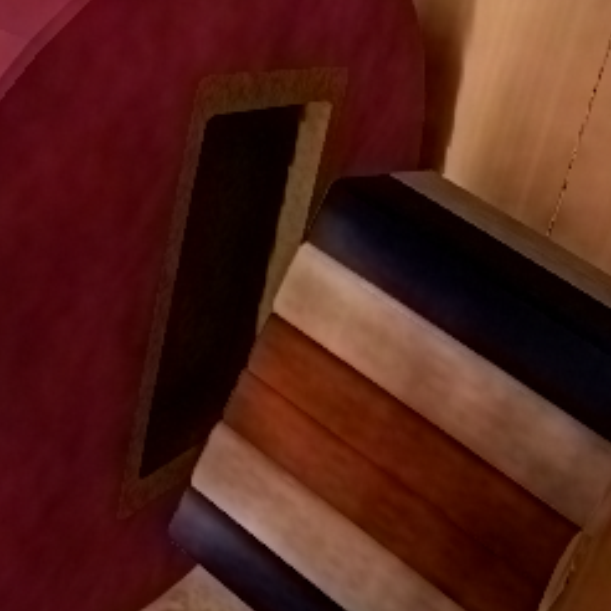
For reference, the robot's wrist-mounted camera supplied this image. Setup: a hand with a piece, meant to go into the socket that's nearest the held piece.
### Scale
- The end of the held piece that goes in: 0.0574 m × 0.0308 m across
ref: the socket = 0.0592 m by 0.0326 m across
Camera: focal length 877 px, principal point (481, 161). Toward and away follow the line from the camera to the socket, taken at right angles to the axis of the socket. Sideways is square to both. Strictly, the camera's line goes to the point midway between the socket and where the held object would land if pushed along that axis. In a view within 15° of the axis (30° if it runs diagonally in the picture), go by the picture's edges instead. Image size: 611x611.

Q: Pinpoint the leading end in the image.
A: (303, 339)
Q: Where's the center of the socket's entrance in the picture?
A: (240, 280)
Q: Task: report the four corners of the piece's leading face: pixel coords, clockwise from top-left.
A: (327, 173), (431, 166), (285, 461), (157, 538)
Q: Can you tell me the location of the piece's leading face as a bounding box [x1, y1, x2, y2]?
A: [157, 166, 431, 538]
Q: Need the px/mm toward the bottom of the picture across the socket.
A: 6.4
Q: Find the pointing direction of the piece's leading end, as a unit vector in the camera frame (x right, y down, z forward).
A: [-0.82, -0.48, 0.31]
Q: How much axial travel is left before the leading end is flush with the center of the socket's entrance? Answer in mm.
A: 17.8 mm
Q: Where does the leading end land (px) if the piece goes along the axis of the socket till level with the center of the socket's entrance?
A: (207, 294)
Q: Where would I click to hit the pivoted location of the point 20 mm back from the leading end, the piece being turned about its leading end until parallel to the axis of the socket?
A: (421, 395)
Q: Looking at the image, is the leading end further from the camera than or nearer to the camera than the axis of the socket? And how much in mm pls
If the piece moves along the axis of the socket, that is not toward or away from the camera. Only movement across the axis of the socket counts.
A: 6.8 mm nearer
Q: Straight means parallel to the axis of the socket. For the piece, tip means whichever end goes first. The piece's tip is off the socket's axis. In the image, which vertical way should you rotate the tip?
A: Down
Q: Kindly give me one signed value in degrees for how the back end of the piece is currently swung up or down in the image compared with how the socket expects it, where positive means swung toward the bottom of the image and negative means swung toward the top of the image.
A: +9°
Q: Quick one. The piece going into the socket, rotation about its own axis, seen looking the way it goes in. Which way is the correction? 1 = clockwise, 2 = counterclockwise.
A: 2
